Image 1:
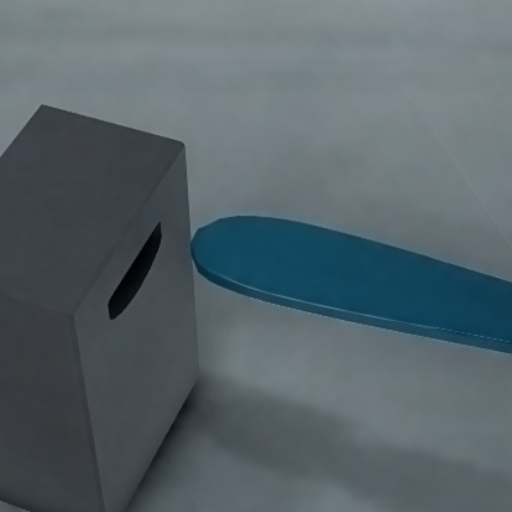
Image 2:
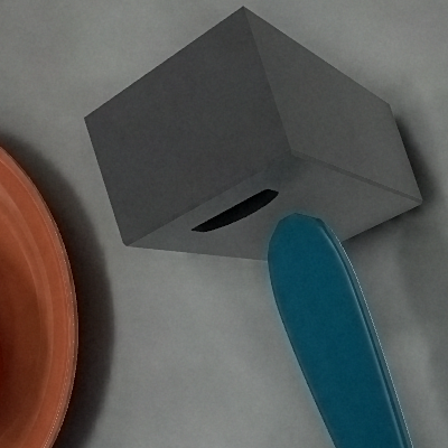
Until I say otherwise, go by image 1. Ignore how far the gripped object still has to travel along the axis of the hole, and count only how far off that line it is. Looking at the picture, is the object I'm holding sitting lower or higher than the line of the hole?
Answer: higher
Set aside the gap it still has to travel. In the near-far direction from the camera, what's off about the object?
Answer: It's too far from the camera.
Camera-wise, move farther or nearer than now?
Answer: Nearer
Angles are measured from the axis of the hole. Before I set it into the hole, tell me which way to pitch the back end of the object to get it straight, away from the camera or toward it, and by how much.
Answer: Toward the camera by 4°
